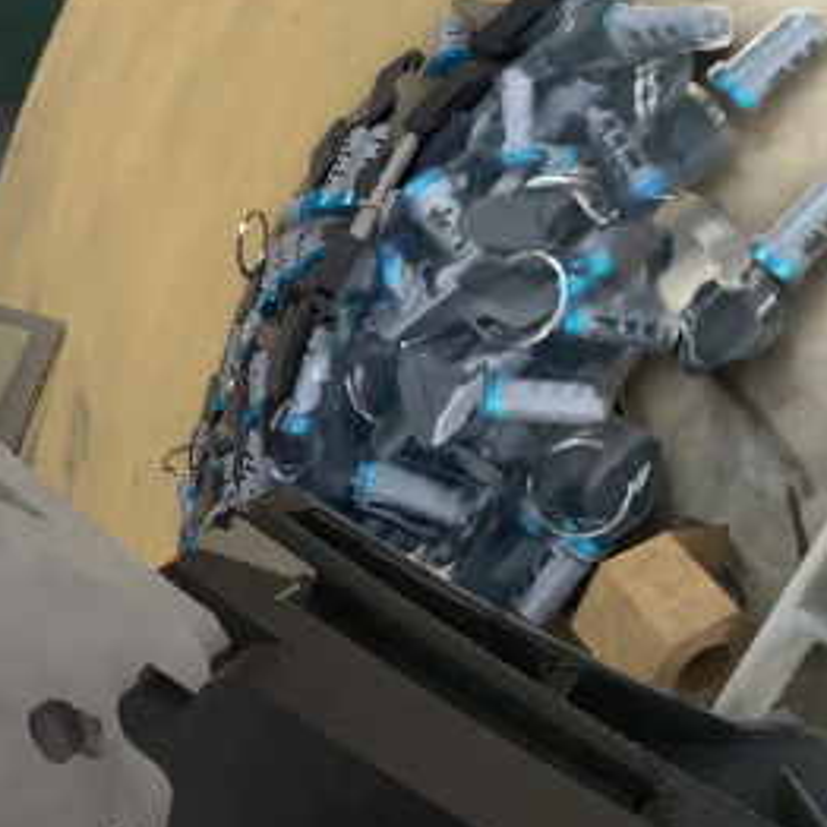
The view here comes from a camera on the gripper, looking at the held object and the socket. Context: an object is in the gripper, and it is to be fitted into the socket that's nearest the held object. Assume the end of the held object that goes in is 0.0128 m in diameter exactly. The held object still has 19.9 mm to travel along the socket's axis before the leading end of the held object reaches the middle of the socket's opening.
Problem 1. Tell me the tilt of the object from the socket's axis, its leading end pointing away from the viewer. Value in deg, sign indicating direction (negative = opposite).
-2
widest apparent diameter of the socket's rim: 70 px
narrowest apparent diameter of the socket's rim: 32 px
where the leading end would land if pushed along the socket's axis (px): (706, 661)
